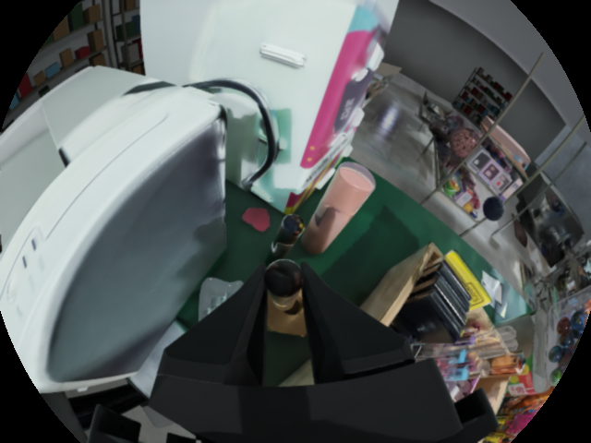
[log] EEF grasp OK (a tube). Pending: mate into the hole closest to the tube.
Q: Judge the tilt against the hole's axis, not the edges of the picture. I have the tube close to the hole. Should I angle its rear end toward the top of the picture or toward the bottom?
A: Top
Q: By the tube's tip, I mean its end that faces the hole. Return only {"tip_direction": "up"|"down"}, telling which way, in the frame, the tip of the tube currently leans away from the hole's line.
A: {"tip_direction": "up"}
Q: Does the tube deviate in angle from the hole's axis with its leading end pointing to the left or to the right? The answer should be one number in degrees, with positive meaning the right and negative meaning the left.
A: +9
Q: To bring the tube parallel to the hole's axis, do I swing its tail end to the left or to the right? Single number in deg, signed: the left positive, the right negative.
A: -9
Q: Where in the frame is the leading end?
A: (283, 300)
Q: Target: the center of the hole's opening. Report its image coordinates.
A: (292, 303)
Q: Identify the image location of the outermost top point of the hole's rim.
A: (292, 292)
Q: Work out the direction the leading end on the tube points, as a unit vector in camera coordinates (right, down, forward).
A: [-0.05, 0.47, 0.88]
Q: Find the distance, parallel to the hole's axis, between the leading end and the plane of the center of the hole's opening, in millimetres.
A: Unclear when looking along the axis: probably 17 to 40 mm. A side view would settle it.
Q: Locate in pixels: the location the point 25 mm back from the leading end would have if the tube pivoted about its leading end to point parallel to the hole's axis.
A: (288, 295)
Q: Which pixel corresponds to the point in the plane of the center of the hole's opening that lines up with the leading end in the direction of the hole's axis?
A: (280, 303)
